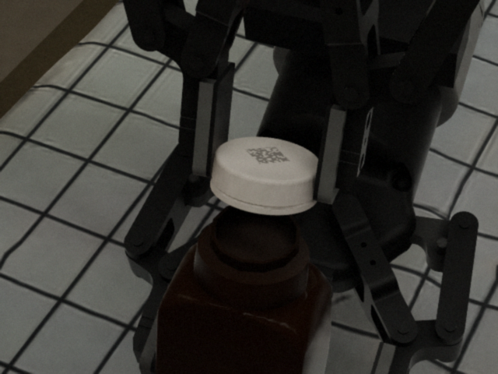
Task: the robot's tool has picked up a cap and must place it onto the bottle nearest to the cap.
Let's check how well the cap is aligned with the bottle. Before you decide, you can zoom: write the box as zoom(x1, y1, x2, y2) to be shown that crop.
zoom(160, 100, 330, 270)
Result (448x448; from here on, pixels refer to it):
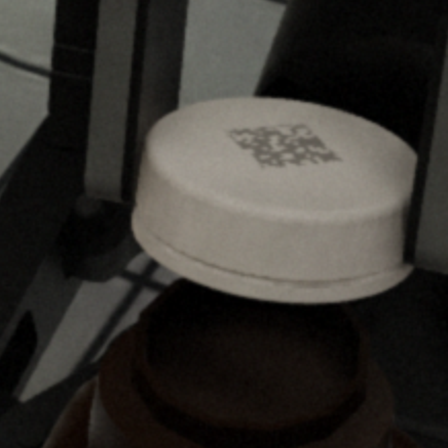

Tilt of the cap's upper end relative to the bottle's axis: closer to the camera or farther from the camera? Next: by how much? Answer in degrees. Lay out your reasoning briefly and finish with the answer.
Bottom at [274, 238]
10 mm back along its center line: [283, 171]
If it were straight, that would be at [278, 183]
The difference has a component of 14.6 px farther from the camera
At about 4.97 px/mm, that's 14.6 / 4.97 = 2.9 mm
Its upper end leans asin(2.9 / 10) = 17° that way, so its bottom points closer to the camera
Final answer: Farther, 17°

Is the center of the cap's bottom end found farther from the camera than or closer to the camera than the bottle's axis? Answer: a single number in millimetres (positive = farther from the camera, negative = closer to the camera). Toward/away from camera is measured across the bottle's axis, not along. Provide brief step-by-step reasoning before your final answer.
Bottom at [274, 238], bottle at [252, 344]
Gap along the axis ≈ 18.3 mm
Pushed straight on, it lands at [267, 335]
Its miss has a component of 10.7 px farther from the camera
Scale that way ≈ 5.04 px/mm
Offset = 10.7 / 5.04 = 2.1 mm
Final answer: 2.1
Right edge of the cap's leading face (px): [416, 256]
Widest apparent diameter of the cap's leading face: 287 px
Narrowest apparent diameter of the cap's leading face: 122 px
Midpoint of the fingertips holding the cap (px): [288, 170]
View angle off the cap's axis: 64°
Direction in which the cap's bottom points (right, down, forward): [-0.12, 0.90, 0.43]
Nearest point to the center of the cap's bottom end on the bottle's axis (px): [258, 248]
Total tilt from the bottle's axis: 17°
